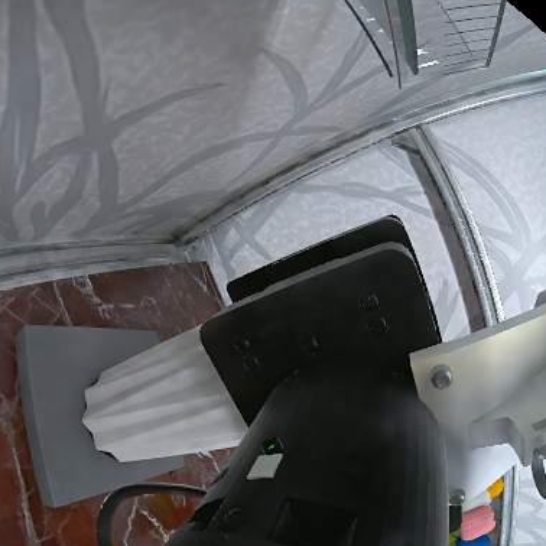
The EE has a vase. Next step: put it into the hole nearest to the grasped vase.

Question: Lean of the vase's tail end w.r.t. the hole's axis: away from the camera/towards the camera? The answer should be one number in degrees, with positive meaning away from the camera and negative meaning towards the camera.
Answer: 1.0

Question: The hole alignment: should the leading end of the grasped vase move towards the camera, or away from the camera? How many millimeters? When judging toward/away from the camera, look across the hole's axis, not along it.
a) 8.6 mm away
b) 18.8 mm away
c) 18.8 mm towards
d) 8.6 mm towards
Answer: a

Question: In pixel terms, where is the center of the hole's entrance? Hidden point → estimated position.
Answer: (125, 414)

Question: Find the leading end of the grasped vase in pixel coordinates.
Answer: (120, 415)

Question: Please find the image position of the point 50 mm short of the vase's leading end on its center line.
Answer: (156, 404)

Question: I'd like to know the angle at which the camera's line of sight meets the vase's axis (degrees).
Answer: 35.8°

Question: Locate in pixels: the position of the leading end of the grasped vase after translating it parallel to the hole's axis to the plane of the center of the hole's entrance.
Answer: (118, 416)

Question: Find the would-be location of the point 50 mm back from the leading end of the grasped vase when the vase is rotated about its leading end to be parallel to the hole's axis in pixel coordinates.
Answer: (156, 405)
